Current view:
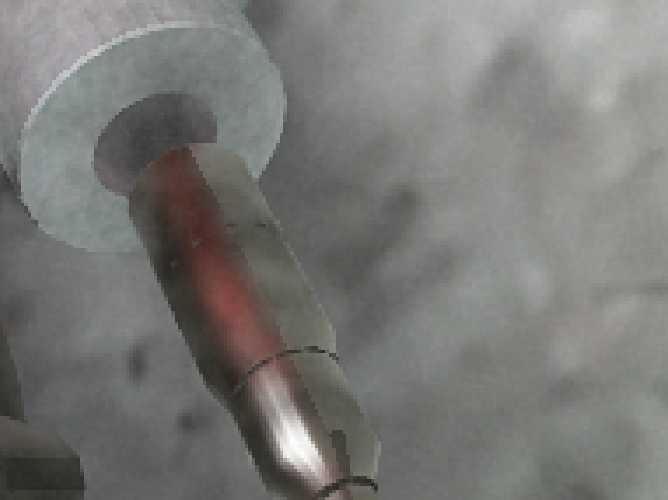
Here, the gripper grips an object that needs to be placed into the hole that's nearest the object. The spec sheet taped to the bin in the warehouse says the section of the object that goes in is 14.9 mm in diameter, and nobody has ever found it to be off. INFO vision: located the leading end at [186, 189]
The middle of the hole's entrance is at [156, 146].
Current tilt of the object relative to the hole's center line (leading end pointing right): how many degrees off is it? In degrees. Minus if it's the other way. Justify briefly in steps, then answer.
Leading end at [186, 189]
30 mm back along its center line: [284, 386]
If it were straight, that would be at [297, 380]
The difference has a component of 14.9 px left
At about 9.55 px/mm, that's 14.9 / 9.55 = 1.6 mm
Its tail end leans asin(1.6 / 30) = 3° that way, so its leading end points right
So: 3
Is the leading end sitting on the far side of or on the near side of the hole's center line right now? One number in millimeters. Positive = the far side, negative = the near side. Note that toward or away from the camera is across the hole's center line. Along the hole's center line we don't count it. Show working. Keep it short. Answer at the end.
Leading end at [186, 189], hole at [156, 146]
Gap along the axis ≈ 10.1 mm
Pushed straight in, it lands at [153, 131]
Its miss has a component of 14.7 px to the near side
Scale that way ≈ 6.03 px/mm
Offset = 14.7 / 6.03 = 2.4 mm
So: -2.4
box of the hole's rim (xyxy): [92, 92, 218, 197]
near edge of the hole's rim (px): [131, 103]
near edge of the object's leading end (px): [163, 149]
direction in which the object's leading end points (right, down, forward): [-0.39, -0.79, 0.47]
